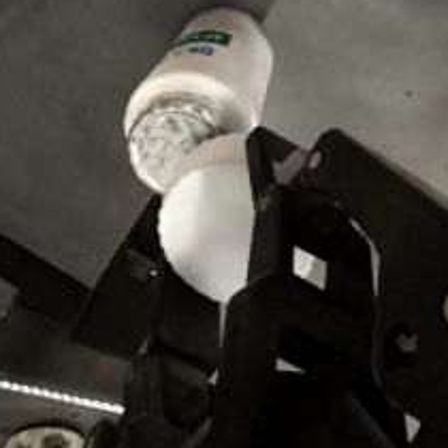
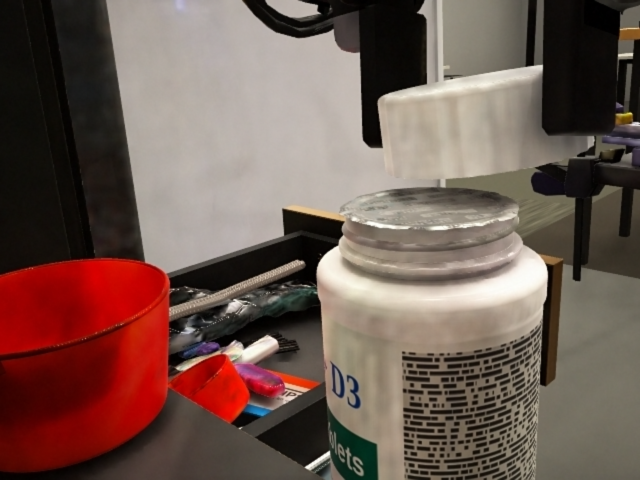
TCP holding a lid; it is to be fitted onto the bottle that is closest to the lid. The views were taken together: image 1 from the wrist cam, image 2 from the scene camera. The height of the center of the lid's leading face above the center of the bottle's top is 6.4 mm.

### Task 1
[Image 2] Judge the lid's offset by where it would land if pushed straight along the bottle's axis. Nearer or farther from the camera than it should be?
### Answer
farther

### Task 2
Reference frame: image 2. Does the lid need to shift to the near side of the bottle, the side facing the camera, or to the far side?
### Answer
near

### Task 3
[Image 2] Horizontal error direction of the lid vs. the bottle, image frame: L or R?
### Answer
R

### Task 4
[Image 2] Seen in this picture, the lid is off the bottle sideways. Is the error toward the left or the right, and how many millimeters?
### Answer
Toward the right, 14 mm

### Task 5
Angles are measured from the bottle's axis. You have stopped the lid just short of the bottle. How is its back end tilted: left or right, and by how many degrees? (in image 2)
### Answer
Left, 7.0°

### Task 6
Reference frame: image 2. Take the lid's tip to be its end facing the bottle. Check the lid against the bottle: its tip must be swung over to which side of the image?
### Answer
Left
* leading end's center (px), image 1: [242, 203]
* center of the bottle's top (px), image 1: [179, 154]
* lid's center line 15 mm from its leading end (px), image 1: [236, 228]
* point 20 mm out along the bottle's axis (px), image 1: [162, 189]
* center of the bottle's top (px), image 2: [428, 203]
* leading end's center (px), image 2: [485, 156]
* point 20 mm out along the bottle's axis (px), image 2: [427, 115]
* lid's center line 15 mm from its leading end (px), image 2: [479, 97]
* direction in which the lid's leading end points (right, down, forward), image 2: [0.18, 0.95, 0.25]
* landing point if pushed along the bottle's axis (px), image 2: [485, 180]
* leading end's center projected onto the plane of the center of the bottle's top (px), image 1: [245, 191]

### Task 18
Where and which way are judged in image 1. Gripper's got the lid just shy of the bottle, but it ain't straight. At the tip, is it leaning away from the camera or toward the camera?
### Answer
Away
